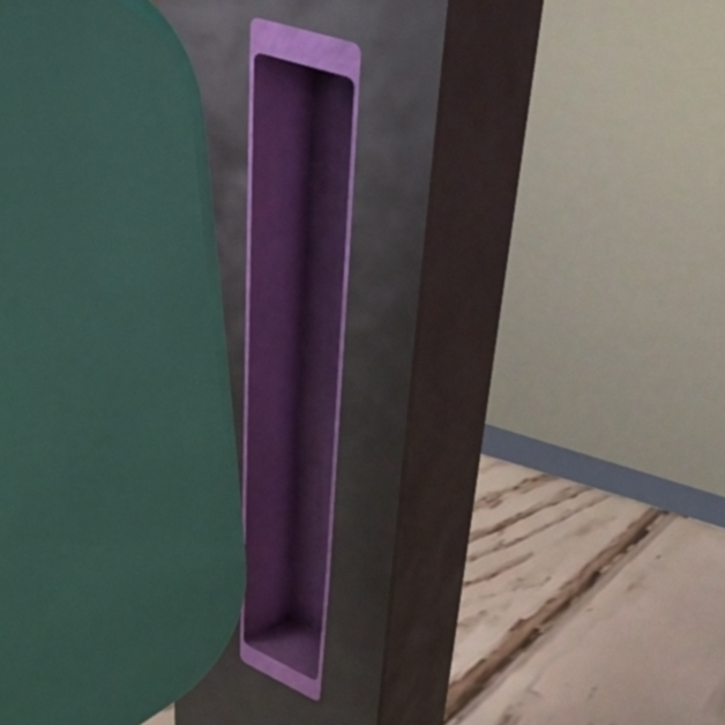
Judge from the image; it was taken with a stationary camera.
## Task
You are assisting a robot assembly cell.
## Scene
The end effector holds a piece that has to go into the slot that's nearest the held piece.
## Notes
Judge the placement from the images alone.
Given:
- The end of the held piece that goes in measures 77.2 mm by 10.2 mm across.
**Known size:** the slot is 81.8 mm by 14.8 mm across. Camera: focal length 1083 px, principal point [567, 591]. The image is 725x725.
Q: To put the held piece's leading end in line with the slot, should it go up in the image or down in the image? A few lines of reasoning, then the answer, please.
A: Leading end at [199, 358], slot at [290, 408]
Gap along the axis ≈ 19.5 mm
Pushed straight in, it lands at [319, 325]
Its miss has a component of 70.4 px up in the image
Scale that way ≈ 8.19 px/mm
Offset = 70.4 / 8.19 = 8.6 mm
Final answer: Down
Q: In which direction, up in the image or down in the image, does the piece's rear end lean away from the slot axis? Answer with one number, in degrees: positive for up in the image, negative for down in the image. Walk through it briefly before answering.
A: Leading end at [199, 358]
20 mm back along its center line: [36, 422]
If it were straight, that would be at [38, 402]
The difference has a component of 18.4 px down in the image
At about 11.05 px/mm, that's 18.4 / 11.05 = 1.7 mm
Its rear end leans asin(1.7 / 20) = 5° that way, so its leading end points up in the image
Final answer: -5
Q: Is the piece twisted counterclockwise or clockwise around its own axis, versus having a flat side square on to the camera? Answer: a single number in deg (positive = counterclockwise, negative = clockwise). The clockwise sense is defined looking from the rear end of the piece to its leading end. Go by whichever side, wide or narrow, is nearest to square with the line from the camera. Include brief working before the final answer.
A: Across its leading end, its midline runs from [163, 35] to [225, 591]
Square to the camera, that would run from [53, 54] to [322, 615]
So it's rolled about 32° clockwise
Final answer: -32
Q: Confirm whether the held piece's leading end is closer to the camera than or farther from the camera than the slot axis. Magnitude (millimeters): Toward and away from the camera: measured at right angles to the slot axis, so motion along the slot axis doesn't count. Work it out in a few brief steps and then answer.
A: Leading end at [199, 358], slot at [290, 408]
Gap along the axis ≈ 19.5 mm
Pushed straight in, it lands at [319, 325]
Its miss has a component of 55.4 px closer to the camera
Scale that way ≈ 5.68 px/mm
Offset = 55.4 / 5.68 = 9.8 mm
Final answer: Closer, 9.8 mm
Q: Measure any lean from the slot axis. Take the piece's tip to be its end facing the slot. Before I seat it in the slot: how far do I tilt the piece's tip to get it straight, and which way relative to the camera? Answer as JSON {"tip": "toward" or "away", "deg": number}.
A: {"tip": "away", "deg": 5}
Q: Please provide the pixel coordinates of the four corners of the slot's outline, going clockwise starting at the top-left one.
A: [254, 51], [357, 79], [319, 683], [243, 643]
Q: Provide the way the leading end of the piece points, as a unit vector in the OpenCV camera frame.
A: [0.54, -0.46, 0.70]
